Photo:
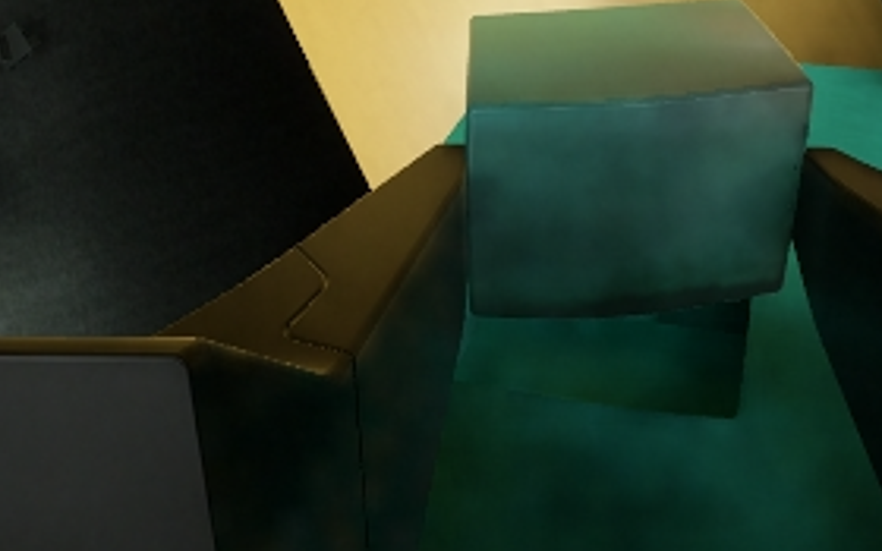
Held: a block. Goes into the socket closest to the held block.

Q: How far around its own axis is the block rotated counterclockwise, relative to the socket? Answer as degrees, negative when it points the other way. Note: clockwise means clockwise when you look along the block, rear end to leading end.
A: 19.7

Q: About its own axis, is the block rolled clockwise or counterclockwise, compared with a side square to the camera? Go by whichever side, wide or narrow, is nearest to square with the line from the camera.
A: Counterclockwise

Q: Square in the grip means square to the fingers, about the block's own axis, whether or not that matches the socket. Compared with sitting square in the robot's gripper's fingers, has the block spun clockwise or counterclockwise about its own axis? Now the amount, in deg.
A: Counterclockwise, 4.4 degrees

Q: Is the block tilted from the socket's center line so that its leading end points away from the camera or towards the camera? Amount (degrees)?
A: Towards, 0.1 degrees

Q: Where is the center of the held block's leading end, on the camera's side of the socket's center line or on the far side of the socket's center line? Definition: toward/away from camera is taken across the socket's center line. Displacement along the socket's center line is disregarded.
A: Camera's side

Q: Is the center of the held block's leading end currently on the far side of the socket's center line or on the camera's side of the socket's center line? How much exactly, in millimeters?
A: Camera's side, 5 mm

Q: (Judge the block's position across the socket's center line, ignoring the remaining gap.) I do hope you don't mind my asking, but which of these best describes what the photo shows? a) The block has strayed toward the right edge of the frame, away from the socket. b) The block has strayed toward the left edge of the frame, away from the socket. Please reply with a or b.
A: a
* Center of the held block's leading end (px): (611, 244)
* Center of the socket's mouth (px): (591, 306)
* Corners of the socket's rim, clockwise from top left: (484, 217), (755, 252), (741, 430), (398, 369)
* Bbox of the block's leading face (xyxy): [468, 178, 788, 329]
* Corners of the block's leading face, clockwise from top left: (468, 190), (718, 178), (788, 311), (473, 329)
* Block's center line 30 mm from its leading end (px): (617, 43)
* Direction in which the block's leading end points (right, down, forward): [0.01, 0.92, 0.39]
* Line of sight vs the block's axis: 55.8 degrees
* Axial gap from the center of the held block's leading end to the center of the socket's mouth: 15 mm
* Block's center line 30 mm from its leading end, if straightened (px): (613, 44)
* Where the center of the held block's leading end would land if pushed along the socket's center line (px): (610, 328)
